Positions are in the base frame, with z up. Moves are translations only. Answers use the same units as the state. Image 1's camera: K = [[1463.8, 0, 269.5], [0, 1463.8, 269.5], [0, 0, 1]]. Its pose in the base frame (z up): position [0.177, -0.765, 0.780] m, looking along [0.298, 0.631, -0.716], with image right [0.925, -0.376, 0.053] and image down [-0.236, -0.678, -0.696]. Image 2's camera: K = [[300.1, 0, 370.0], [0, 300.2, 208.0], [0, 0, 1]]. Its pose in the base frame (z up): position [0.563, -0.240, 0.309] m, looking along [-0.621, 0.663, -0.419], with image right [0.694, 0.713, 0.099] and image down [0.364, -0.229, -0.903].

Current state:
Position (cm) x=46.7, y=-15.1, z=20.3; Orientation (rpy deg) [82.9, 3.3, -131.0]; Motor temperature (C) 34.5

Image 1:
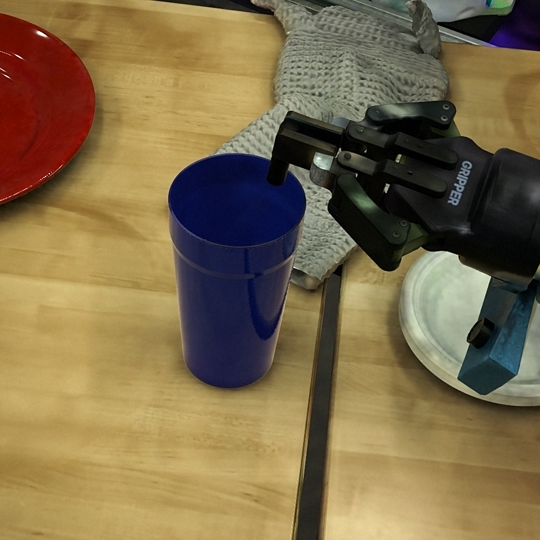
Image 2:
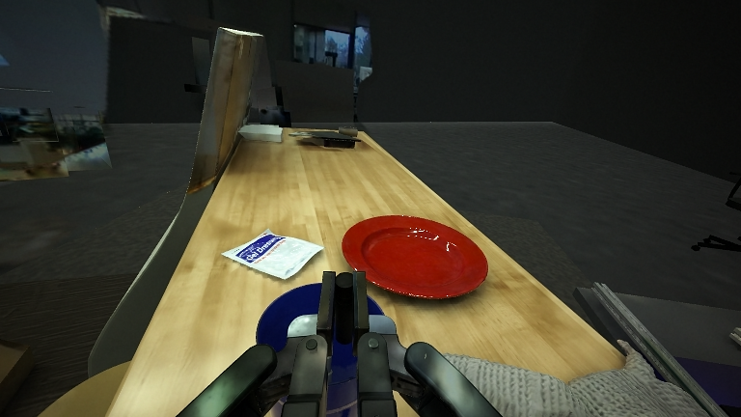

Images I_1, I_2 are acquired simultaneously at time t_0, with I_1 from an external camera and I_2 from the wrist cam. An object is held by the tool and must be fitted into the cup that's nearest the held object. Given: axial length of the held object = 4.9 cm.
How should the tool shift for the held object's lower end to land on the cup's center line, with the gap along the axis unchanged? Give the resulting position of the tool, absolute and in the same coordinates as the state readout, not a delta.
x=44.3, y=-14.8, z=20.3

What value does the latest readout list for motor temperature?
34.5 C
